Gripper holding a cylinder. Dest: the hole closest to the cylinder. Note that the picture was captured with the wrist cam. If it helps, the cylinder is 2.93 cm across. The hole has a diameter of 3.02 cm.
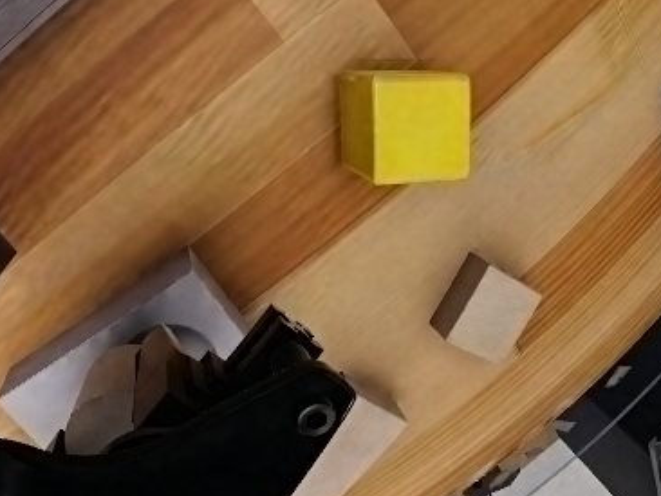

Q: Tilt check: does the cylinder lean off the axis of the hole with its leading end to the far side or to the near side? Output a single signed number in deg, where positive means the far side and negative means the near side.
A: 7
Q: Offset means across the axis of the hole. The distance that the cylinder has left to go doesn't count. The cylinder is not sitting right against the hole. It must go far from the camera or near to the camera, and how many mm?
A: Near to the camera, by 1.3 mm.
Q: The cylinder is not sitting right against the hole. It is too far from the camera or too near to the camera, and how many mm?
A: Too far from the camera, by 1.3 mm.
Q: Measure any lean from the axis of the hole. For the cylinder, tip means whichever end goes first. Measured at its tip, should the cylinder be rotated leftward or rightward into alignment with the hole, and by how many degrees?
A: Leftward, 3°
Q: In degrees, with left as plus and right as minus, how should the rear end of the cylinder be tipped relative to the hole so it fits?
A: -3°
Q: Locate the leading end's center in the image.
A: (135, 391)
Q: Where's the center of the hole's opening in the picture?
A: (169, 369)
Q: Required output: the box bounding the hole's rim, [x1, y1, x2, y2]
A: [118, 324, 219, 410]
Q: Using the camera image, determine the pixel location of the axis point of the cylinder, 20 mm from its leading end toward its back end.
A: (129, 425)
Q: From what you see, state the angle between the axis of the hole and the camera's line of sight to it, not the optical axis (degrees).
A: 30°
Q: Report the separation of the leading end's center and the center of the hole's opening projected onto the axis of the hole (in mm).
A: 10.4 mm
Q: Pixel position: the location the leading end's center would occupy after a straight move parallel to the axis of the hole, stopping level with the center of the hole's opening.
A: (136, 373)
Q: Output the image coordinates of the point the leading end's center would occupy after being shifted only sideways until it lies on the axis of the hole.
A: (169, 387)
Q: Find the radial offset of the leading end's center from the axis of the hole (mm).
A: 9.8 mm
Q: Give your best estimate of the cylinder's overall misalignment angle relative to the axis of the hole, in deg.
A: 7°
